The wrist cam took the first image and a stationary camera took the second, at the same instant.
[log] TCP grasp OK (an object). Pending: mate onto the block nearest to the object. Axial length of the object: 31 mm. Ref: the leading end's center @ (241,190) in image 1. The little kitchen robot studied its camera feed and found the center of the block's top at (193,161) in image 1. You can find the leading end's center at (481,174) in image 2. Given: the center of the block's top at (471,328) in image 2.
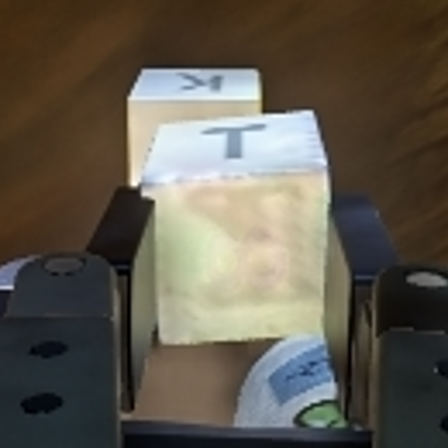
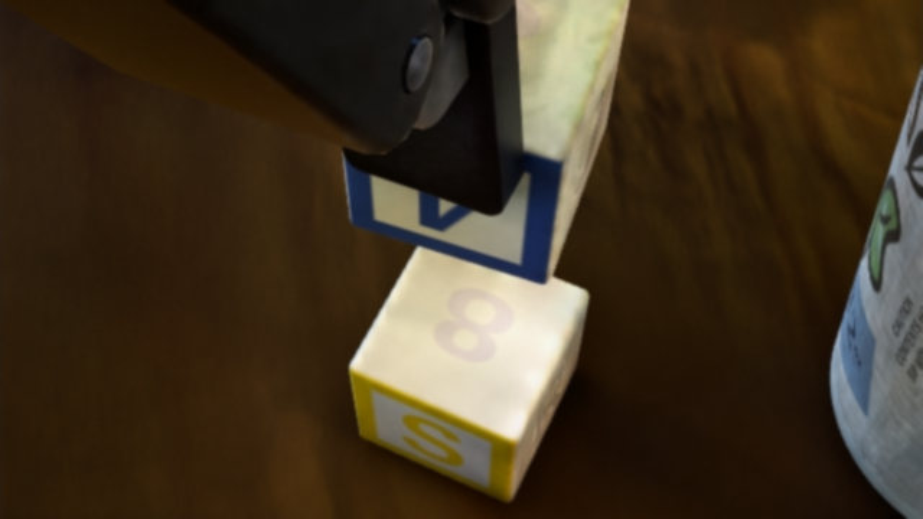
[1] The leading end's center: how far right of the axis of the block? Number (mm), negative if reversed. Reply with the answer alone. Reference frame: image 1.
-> +10.3
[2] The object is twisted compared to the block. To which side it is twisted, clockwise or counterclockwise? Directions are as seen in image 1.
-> Counterclockwise
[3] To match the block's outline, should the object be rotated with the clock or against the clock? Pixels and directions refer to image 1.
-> with
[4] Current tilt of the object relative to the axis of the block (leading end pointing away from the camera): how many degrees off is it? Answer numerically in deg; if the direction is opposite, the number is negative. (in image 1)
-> 0
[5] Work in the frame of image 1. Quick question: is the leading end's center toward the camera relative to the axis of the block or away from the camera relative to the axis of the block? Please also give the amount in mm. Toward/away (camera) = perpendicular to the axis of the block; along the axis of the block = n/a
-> Toward, 4.6 mm
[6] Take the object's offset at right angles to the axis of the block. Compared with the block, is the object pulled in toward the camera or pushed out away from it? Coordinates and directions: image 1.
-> Pulled in
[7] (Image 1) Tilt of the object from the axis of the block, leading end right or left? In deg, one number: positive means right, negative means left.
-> 0
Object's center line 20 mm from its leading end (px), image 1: (241,231)
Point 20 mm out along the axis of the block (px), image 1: (188,193)
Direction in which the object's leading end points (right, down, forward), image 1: [0.06, -0.34, 0.94]
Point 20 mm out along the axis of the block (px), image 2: (472,265)
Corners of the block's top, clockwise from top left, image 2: (428,221), (593,289), (517,444), (344,368)
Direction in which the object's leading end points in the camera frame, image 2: [-0.01, 0.50, 0.86]
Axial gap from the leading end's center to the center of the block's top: 27.1 mm
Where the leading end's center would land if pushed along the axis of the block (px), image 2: (478,266)
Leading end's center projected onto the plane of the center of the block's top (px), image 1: (241,146)
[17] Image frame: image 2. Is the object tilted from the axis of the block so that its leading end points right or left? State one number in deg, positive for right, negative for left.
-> 0
